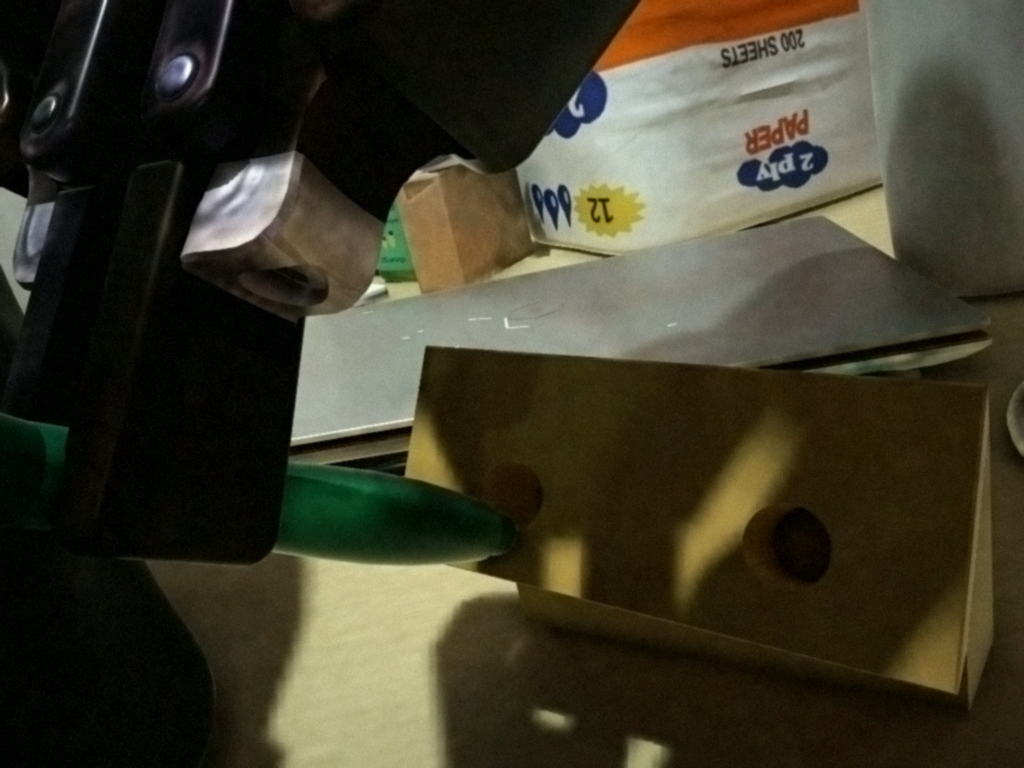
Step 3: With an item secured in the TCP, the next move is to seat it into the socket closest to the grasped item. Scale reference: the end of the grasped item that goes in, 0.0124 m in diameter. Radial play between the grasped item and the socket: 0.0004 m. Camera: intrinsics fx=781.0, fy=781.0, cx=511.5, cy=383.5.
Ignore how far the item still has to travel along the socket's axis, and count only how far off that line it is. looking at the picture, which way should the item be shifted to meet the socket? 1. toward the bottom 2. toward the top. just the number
2
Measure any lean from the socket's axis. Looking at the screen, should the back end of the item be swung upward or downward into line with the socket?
downward
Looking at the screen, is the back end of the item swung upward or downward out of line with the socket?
upward
